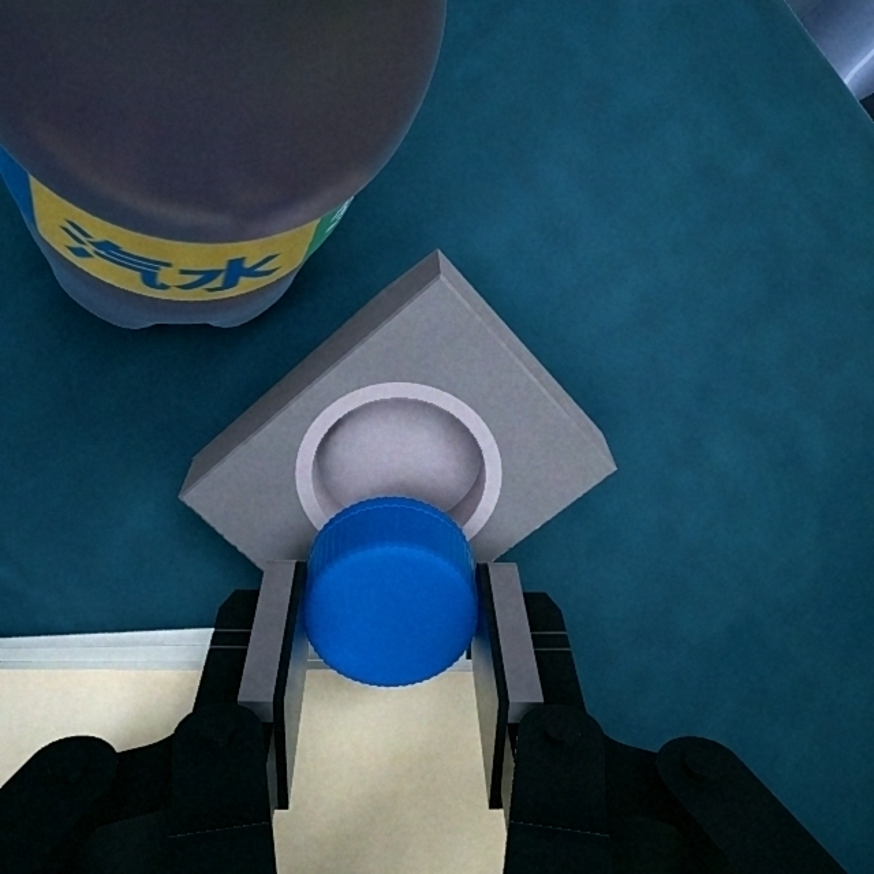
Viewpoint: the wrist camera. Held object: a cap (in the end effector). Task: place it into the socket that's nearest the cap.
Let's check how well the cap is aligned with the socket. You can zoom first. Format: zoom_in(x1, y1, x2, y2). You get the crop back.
zoom_in(160, 384, 650, 874)
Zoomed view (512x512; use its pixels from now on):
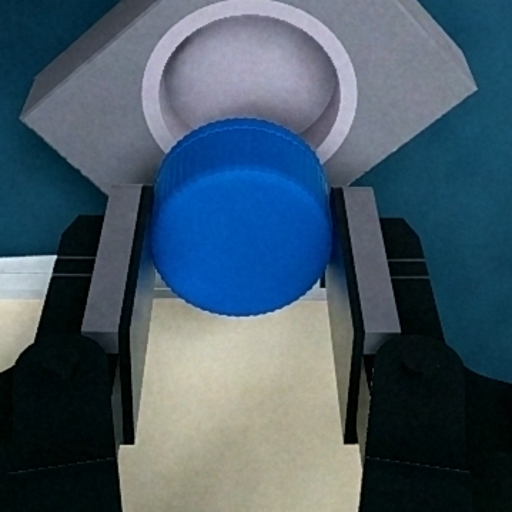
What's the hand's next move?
Move the cap 1 mm to the right and 17 mm toward the viewer. Then push it straight in.
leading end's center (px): (241, 192)
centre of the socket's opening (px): (249, 97)
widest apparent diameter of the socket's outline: 182 px
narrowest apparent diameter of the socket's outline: 160 px
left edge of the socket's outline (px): (158, 96)
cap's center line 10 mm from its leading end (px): (241, 224)
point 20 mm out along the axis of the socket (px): (249, 157)
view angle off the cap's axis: 33°
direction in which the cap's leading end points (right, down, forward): [-0.05, -0.43, 0.90]
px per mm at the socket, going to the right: 5.7
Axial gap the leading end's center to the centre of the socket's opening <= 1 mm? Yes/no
no
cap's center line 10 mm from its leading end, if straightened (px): (240, 224)
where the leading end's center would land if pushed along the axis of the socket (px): (241, 180)
